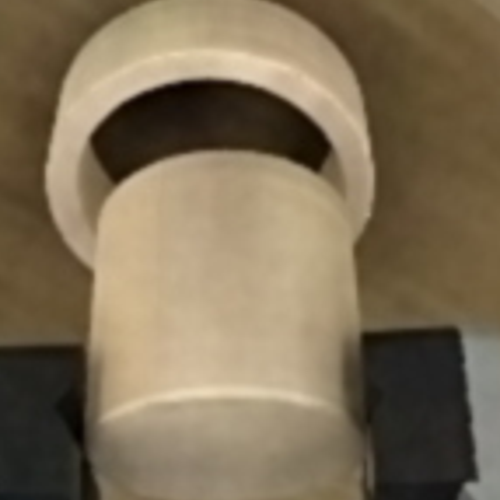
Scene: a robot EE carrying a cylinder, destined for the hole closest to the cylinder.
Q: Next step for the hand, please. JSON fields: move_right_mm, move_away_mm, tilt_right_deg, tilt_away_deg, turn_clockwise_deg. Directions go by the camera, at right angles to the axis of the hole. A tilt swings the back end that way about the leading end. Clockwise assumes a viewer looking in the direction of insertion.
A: {"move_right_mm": -1.9, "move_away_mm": 0.8, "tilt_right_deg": -1, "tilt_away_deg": -13, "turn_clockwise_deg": 0}
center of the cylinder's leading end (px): (224, 227)
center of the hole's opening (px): (209, 193)
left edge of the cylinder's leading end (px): (98, 226)
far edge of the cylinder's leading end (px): (221, 294)
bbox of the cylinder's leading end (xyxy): [98, 146, 349, 293]
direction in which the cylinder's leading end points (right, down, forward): [0.00, -0.84, 0.54]
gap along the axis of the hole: 0.7 cm
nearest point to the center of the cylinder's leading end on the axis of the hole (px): (208, 232)
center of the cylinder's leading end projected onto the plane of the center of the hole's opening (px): (224, 188)
